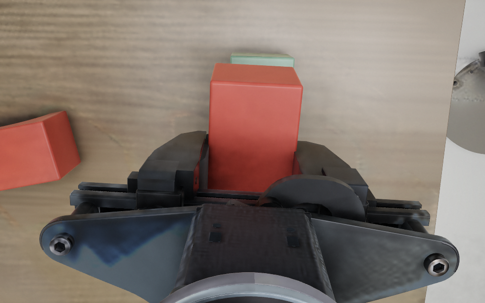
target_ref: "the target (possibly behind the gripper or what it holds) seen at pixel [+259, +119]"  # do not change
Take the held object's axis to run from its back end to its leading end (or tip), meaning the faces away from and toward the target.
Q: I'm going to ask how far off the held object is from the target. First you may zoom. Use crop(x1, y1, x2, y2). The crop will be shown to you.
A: crop(70, 0, 350, 280)
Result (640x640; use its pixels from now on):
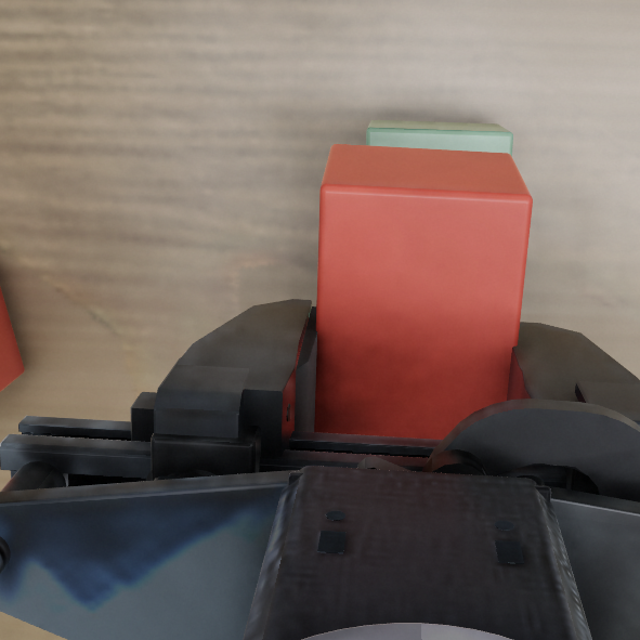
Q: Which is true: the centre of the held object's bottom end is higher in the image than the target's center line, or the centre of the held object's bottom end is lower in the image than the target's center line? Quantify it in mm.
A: 0.4 mm lower
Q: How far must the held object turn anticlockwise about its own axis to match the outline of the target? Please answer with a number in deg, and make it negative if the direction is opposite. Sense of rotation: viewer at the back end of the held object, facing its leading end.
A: +1
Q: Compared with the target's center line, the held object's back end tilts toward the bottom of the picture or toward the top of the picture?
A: down
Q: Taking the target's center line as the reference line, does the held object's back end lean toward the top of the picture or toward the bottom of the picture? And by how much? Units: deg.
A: 7° down
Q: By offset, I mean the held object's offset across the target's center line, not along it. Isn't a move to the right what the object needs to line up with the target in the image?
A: Yes
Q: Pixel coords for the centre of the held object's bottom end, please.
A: (410, 317)
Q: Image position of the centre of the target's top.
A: (434, 272)
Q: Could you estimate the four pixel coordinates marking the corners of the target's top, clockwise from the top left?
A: (365, 125), (515, 130), (498, 410), (357, 405)
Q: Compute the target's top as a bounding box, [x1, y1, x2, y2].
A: [357, 125, 515, 410]
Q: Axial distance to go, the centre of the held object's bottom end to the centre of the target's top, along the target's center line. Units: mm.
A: Can't tell exactly from nearly end-on: about 20 to 44 mm. A side view would help.
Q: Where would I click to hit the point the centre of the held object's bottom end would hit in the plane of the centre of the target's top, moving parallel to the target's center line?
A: (408, 274)
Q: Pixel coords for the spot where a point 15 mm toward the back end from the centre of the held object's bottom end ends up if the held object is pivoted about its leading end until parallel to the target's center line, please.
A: (411, 338)
